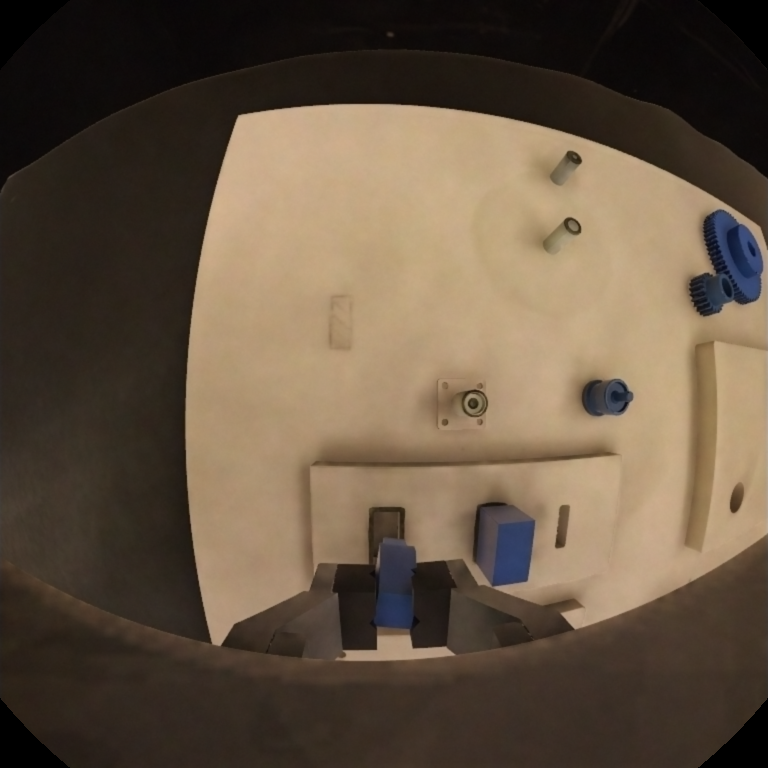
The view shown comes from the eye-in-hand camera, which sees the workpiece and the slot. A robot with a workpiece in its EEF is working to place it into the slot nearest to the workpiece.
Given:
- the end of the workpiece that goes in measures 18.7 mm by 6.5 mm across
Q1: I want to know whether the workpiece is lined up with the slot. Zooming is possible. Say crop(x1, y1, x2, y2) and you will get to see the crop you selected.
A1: crop(310, 470, 480, 640)
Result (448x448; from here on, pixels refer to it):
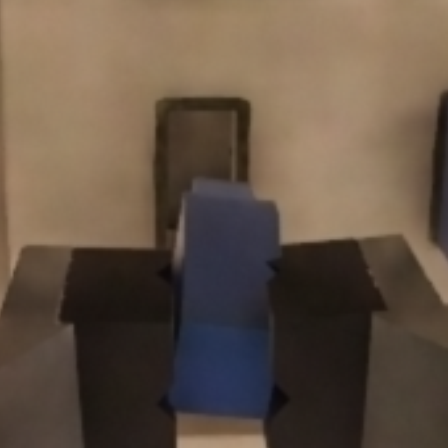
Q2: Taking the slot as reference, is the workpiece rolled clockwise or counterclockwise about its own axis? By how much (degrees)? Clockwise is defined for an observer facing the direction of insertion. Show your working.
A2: Across its leading end, its midline runs from (182, 249) to (239, 256)
Matched to the slot, that would run from (182, 253) to (239, 252)
So it's rolled about 8° clockwise
Answer: Clockwise, 8°
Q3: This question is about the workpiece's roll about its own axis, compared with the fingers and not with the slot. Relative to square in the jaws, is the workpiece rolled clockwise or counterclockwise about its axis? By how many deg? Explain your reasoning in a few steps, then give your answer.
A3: Across its leading end, its midline runs from (182, 249) to (239, 256)
Square in the fingers, that would run from (182, 253) to (239, 252)
So it's rolled about 9° clockwise
Answer: Clockwise, 9°
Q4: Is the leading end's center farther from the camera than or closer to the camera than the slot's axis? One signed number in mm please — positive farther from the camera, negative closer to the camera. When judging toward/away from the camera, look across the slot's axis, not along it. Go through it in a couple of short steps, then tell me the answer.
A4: Leading end at (210, 253), slot at (201, 186)
Gap along the axis ≈ 11.7 mm
Pushed straight in, it lands at (206, 213)
Its miss has a component of 27.3 px farther from the camera
Scale that way ≈ 7.09 px/mm
Offset = 27.3 / 7.09 = 3.9 mm
Answer: +3.9
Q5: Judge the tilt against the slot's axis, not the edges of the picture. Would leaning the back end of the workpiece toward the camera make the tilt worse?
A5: Yes
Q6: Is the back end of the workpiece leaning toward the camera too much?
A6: Yes
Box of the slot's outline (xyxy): [166, 109, 238, 257]
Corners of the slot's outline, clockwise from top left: (167, 109), (238, 109), (234, 256), (166, 257)
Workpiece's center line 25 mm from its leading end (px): (223, 364)
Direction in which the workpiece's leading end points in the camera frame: [-0.03, 0.10, 0.99]
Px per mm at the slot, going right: 8.0
